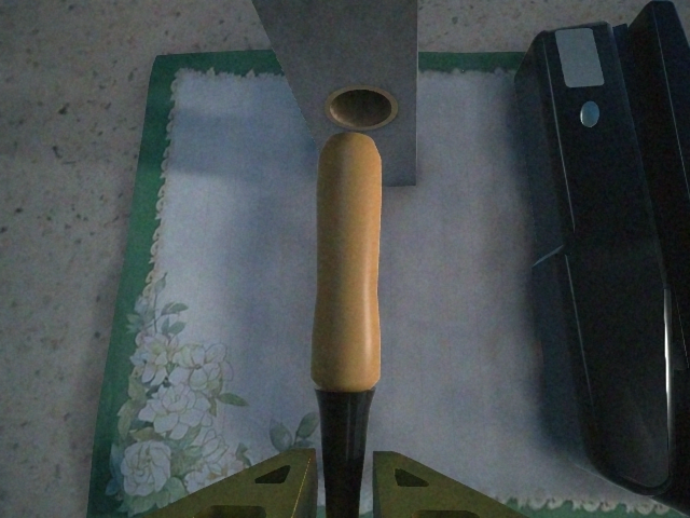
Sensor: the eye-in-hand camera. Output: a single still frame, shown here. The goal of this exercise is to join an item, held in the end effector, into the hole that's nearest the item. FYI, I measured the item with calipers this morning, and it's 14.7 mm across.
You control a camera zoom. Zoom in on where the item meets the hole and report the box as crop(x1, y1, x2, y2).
crop(130, 0, 530, 400)
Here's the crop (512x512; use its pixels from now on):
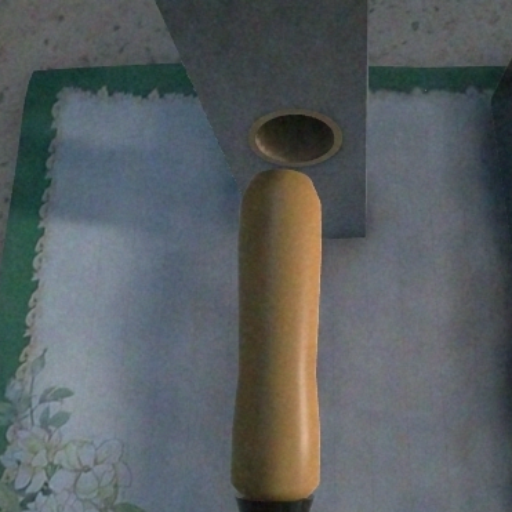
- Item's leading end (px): x=280, y=178
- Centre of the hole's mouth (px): x=294, y=140
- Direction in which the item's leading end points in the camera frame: [0.02, -0.99, 0.16]
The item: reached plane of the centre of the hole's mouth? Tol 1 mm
No
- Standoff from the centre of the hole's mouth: 12.3 mm
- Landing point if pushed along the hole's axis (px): x=282, y=119
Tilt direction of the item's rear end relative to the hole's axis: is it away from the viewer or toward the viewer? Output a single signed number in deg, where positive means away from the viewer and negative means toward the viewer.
5
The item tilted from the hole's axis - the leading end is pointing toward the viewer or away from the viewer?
Toward
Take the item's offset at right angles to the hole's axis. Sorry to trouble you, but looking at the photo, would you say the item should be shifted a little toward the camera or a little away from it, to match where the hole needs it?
away
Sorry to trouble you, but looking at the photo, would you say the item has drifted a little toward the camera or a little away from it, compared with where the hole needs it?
toward
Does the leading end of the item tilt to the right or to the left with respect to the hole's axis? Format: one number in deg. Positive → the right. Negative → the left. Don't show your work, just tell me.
-1
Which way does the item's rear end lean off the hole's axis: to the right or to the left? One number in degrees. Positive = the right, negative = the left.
1
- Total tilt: 6°
